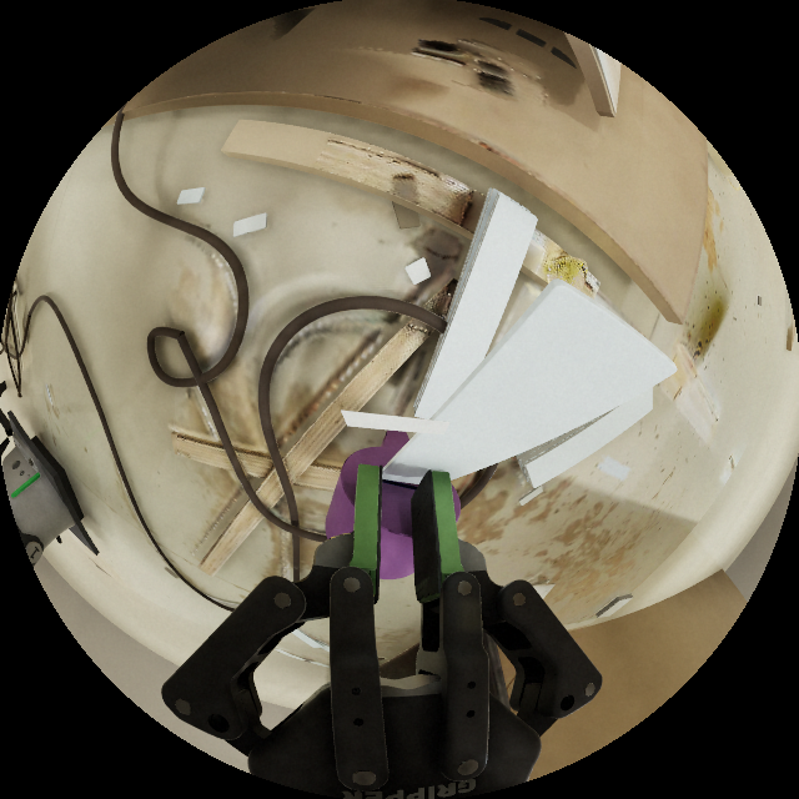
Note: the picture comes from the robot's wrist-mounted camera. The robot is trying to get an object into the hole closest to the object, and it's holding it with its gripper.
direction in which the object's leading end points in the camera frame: [-0.23, 0.41, 0.88]
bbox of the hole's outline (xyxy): [373, 476, 432, 493]
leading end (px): x=405, y=480
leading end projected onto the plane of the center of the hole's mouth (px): x=404, y=483

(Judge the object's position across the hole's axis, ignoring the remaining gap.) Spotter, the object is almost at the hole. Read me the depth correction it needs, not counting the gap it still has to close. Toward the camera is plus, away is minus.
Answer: +2 mm

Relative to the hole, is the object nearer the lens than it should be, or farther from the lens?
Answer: Farther
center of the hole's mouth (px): x=404, y=485
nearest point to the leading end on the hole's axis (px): x=405, y=483
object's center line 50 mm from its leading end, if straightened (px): x=447, y=395
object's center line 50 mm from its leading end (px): x=442, y=460
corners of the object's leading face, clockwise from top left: x=376, y=474, x=434, y=482, x=434, y=486, x=375, y=478
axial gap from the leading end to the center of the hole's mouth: 2 mm

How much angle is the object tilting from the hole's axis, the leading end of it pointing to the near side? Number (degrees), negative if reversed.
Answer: -39

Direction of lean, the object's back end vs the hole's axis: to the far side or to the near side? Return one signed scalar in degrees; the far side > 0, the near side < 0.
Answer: -39
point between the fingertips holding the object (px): x=399, y=485

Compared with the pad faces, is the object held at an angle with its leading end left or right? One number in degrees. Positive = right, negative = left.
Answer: -2
